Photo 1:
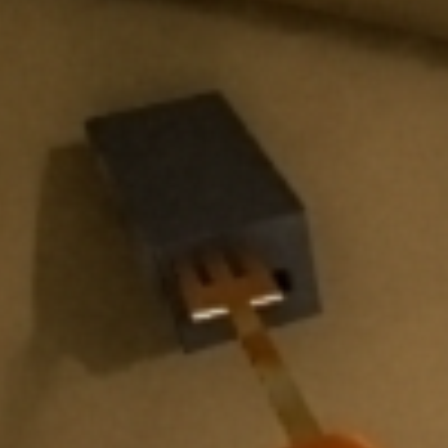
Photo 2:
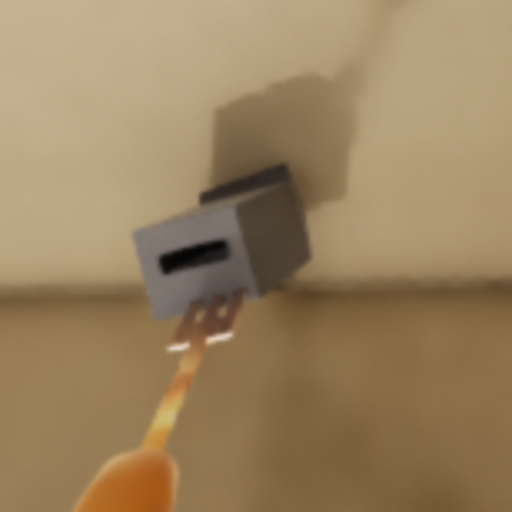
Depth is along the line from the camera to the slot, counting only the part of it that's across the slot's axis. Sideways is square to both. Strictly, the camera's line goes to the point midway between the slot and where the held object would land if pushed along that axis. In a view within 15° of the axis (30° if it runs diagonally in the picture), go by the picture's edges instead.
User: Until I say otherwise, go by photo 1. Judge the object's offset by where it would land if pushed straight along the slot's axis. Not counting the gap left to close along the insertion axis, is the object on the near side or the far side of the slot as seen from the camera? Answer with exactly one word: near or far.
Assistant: near

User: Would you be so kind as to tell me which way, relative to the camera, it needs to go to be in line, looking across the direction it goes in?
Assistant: Away from the camera

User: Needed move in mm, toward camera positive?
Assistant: -11.5 mm

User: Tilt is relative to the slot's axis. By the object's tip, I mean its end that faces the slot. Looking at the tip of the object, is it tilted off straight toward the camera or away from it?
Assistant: Away

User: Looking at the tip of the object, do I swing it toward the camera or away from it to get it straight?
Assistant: Toward

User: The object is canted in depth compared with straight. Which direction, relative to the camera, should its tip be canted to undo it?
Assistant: Toward the camera

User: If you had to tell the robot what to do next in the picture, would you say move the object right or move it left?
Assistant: I'd say move it right.

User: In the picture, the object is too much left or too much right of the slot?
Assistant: Too much left
